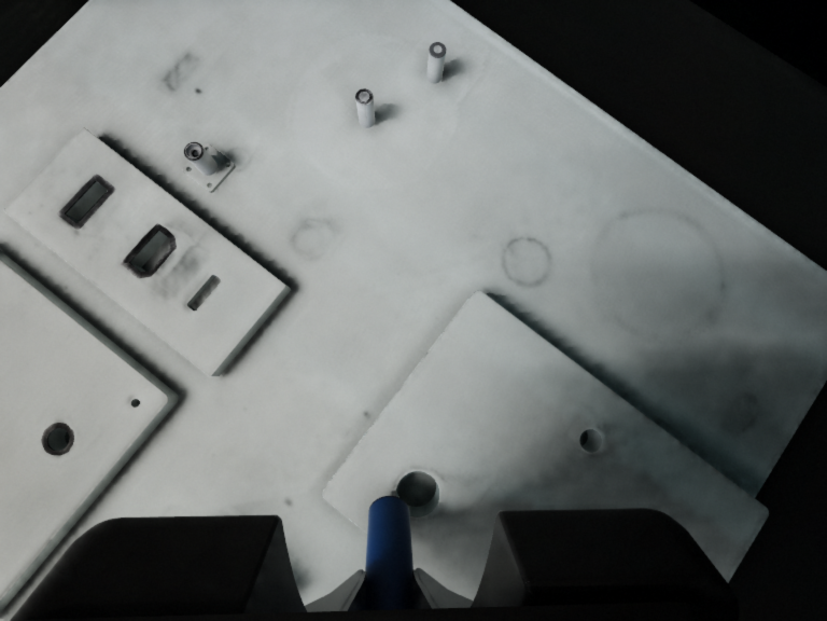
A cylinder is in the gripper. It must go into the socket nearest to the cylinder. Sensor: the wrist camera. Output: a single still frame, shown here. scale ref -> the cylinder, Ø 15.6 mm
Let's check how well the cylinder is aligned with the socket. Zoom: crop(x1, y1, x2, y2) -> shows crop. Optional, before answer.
crop(290, 411, 500, 621)
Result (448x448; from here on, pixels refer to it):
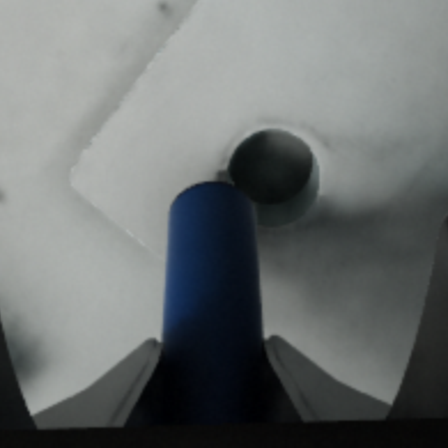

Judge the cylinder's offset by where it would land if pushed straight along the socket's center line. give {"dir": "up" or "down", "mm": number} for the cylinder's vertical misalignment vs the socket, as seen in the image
{"dir": "down", "mm": 4.8}

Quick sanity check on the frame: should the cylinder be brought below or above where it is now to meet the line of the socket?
Above

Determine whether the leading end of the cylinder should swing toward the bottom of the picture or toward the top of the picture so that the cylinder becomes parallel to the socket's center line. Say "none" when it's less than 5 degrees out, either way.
down

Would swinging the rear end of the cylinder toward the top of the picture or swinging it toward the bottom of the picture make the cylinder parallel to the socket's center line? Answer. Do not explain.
up

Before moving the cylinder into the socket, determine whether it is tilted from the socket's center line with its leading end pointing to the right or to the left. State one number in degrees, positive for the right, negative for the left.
-1

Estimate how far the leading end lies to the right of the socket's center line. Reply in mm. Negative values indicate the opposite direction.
-11.3

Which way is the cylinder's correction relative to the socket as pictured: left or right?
Right
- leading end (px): (212, 215)
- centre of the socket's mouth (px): (273, 177)
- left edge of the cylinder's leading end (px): (168, 216)
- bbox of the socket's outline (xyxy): [227, 129, 319, 226]
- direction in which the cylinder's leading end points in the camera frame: [-0.06, -0.29, 0.96]
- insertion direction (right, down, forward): [-0.04, 0.14, 0.99]
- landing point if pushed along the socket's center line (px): (212, 205)
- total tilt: 25 degrees
